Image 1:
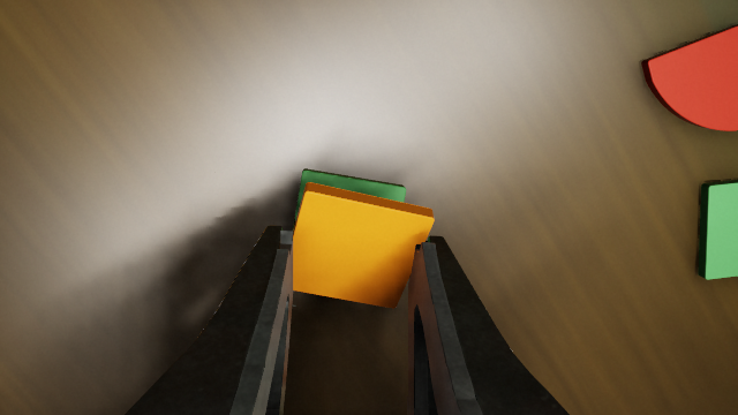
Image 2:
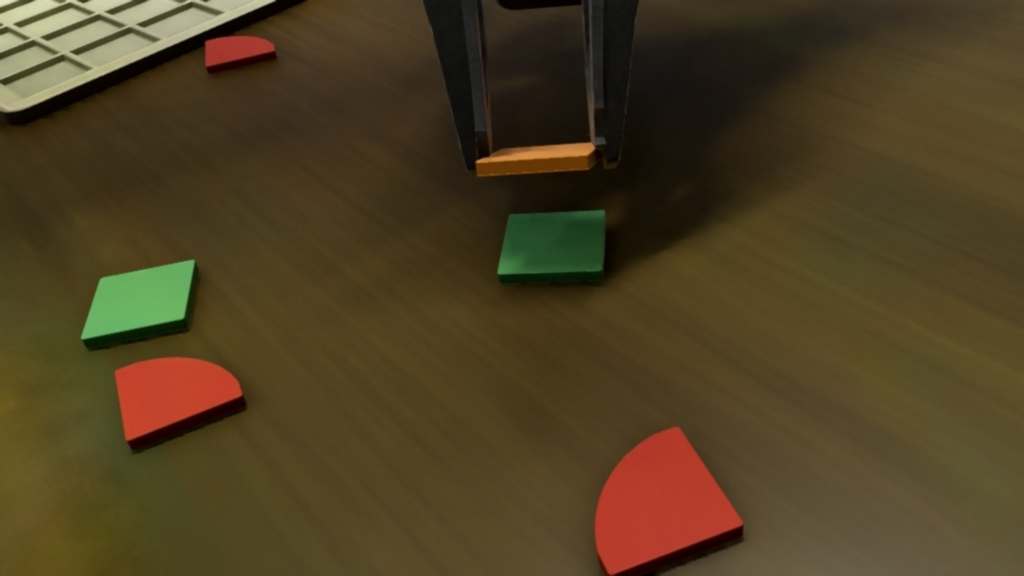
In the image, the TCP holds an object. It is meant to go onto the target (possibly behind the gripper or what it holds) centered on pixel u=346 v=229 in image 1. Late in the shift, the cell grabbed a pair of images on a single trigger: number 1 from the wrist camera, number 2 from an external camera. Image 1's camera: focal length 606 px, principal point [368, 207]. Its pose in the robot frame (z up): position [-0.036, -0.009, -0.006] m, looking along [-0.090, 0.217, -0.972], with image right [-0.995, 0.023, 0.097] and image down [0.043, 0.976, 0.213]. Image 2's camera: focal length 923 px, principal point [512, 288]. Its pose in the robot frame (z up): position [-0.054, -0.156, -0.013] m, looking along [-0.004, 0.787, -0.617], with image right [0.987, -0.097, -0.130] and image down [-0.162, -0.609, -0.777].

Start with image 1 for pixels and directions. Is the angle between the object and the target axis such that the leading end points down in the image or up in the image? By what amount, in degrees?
Up, 24°

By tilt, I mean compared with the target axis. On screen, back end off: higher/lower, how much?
Lower, 24°

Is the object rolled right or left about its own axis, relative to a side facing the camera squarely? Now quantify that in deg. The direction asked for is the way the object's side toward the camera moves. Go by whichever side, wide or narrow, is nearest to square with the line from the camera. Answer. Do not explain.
Right, 16°

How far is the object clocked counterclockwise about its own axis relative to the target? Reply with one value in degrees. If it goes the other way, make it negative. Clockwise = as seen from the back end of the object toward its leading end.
-4

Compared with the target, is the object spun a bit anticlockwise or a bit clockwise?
clockwise

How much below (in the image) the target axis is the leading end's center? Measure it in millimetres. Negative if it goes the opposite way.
-3.0

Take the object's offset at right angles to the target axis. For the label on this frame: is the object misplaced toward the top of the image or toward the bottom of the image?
Top

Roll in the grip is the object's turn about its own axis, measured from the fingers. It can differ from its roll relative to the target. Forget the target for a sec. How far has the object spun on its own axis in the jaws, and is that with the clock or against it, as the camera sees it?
12 degrees with the clock

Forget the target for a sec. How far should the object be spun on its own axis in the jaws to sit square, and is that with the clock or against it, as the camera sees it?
12 degrees against the clock
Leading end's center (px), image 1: [353, 244]
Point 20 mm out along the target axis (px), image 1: [352, 254]
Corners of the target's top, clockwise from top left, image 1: [302, 169], [407, 187], [387, 286], [285, 271]
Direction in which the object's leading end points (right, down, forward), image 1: [-0.03, -0.60, 0.80]
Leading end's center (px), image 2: [543, 165]
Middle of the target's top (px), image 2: [552, 240]
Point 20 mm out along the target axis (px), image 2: [543, 170]
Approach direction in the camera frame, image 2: [0.13, 0.78, 0.62]
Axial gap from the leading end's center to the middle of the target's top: 23.1 mm
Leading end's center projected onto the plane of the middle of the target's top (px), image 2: [553, 247]
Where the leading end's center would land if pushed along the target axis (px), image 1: [346, 217]

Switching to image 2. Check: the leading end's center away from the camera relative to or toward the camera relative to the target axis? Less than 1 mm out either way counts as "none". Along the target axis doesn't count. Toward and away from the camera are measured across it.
Toward

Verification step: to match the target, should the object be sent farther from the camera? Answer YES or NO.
YES
